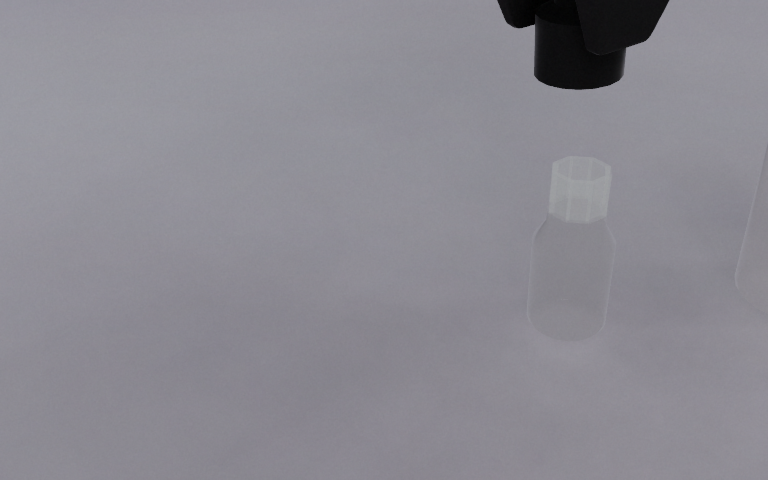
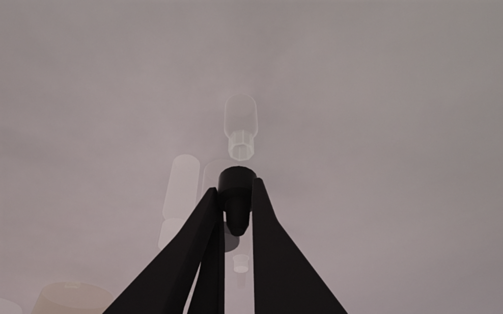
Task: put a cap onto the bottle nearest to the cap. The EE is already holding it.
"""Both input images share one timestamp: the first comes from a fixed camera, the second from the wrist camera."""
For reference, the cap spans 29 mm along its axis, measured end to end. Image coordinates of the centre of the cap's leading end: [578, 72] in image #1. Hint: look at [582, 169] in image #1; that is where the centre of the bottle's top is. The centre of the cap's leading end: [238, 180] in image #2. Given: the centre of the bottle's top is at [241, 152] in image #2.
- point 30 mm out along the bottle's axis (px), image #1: [596, 40]
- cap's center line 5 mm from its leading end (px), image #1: [579, 49]
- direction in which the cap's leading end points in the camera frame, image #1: [0.08, 0.82, 0.56]
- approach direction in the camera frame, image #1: [0.04, 0.85, 0.53]
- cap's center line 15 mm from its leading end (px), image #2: [237, 204]
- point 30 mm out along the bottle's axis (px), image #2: [241, 195]
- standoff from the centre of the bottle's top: 24.4 mm
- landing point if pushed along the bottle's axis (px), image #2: [238, 145]
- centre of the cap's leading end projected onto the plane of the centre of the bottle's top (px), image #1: [568, 176]
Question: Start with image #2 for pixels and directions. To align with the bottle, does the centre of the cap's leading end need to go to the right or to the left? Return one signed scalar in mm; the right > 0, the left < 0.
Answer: 1.6
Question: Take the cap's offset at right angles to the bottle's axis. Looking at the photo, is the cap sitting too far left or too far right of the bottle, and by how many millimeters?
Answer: Too far left, 1.6 mm
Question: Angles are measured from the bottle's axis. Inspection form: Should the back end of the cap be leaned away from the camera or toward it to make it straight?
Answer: The back end should be leaned 2.9° away from the camera.
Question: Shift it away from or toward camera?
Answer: Away
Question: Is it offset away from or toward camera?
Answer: Toward
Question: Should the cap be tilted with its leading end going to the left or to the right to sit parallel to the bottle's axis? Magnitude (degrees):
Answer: left, 1.2°
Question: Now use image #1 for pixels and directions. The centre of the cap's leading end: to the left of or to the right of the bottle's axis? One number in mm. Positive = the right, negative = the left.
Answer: -2.9
